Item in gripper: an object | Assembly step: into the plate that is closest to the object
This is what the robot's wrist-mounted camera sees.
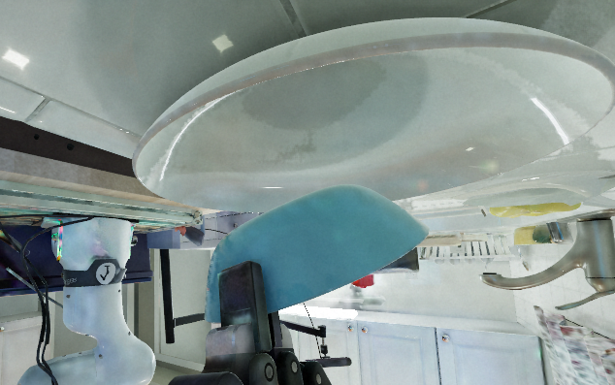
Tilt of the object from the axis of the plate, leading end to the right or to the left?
Left

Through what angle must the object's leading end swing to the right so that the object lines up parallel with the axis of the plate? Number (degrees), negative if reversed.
21

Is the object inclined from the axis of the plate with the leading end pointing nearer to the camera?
Yes

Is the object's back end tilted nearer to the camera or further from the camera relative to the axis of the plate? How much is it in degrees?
Further, 6 deg

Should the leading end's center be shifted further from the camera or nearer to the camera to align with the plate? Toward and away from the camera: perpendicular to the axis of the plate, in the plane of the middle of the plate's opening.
Nearer
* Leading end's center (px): x=279, y=209
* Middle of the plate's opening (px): x=320, y=182
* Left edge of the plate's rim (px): x=165, y=196
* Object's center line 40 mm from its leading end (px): x=303, y=263
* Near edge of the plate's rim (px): x=351, y=60
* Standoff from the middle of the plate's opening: 13.8 mm
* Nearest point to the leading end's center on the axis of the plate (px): x=321, y=204
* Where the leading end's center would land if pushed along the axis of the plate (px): x=278, y=189
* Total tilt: 22 deg
